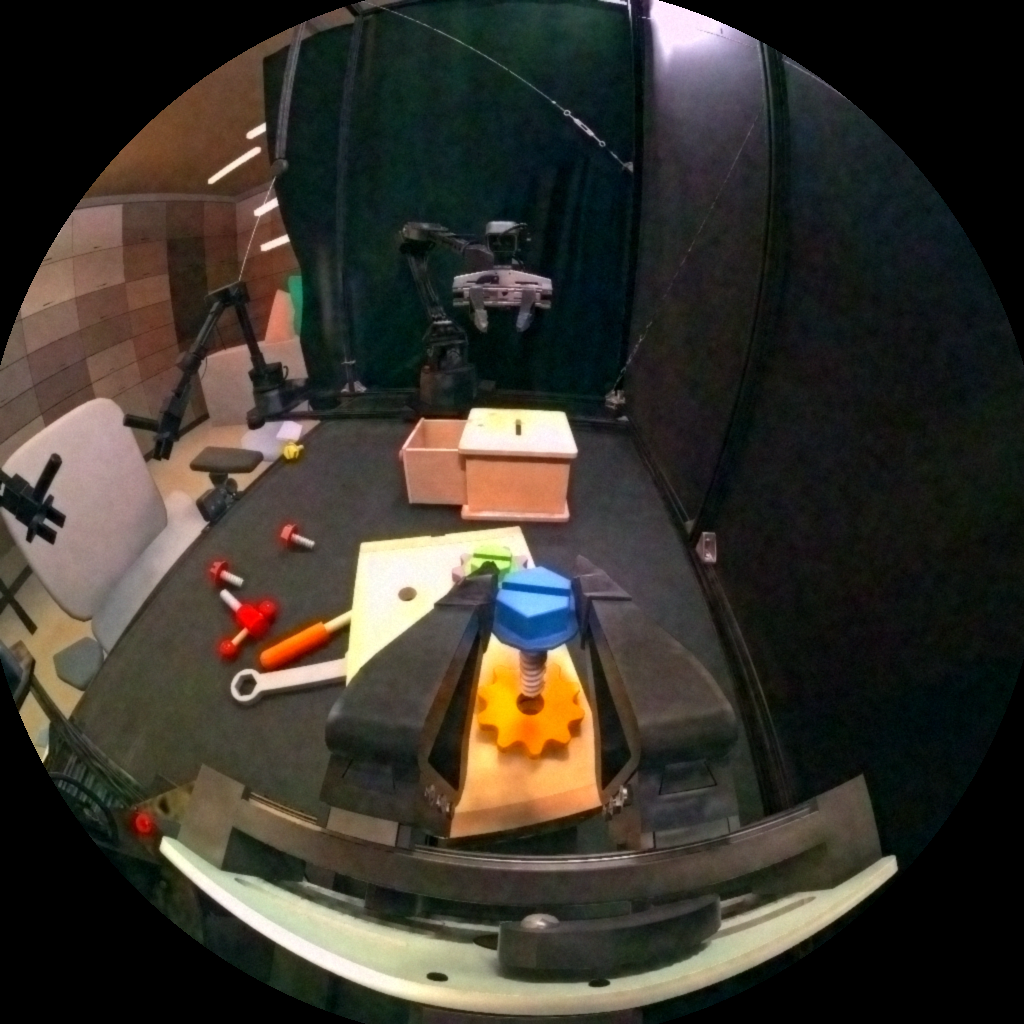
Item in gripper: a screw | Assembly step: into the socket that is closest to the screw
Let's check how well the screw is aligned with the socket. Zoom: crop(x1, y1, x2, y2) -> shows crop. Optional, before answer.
crop(460, 620, 590, 750)
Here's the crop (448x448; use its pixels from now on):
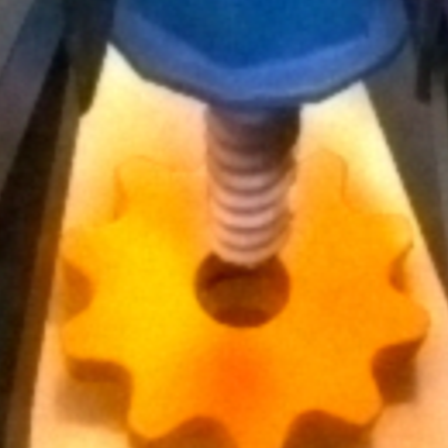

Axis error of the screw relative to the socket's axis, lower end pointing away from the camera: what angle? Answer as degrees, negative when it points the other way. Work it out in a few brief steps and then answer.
If it were straight, the screw would be seen about 27° from end-on
It's seen about 35° from end-on
Its rear end leans 35 - 27 = 8° away from the camera, so its lower end points toward the camera
Final answer: -8
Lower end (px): (249, 233)
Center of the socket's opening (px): (242, 285)
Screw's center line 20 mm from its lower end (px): (251, 139)
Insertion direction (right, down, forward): [-0.03, 0.81, 0.58]
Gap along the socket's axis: 16.7 mm
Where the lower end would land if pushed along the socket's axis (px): (240, 285)
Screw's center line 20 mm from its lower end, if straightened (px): (262, 157)
